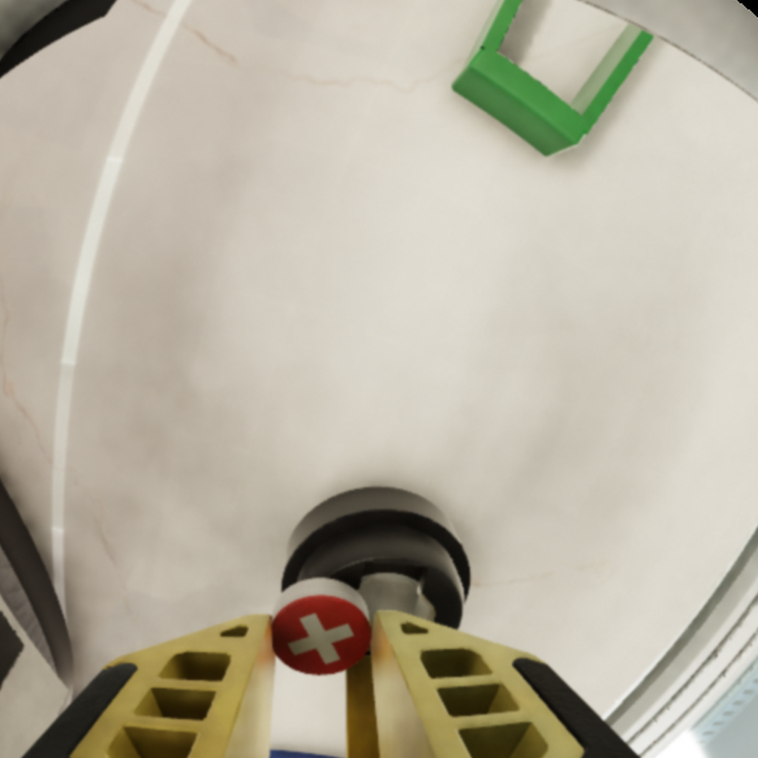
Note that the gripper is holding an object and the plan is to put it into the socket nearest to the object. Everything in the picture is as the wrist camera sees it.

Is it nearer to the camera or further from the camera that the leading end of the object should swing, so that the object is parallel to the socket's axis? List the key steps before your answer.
If it were straight, the object would be seen about 42° from end-on
It's seen about 37° from end-on
Its rear end leans 42 - 37 = 5° nearer to the camera, so its leading end points further from the camera
Final answer: Nearer

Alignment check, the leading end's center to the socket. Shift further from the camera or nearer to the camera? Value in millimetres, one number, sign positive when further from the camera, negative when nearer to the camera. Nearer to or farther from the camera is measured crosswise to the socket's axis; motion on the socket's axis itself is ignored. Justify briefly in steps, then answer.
Leading end at (320, 617), socket at (383, 618)
Gap along the axis ≈ 5.4 mm
Pushed straight in, it lands at (320, 602)
Its miss has a component of 21.9 px nearer to the camera
Scale that way ≈ 3.08 px/mm
Offset = 21.9 / 3.08 = 7.1 mm
Final answer: 7.1

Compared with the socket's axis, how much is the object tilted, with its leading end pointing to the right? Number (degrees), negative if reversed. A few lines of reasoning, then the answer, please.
Leading end at (320, 617)
10 mm back along its center line: (320, 645)
If it were straight, that would be at (320, 649)
The difference has a component of 1.0 px to the right
At about 4.72 px/mm, that's 1.0 / 4.72 = 0.2 mm
Its rear end leans asin(0.2 / 10) = 1° that way, so its leading end points to the left
Final answer: -1
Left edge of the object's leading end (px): (272, 621)
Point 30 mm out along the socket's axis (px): (399, 717)
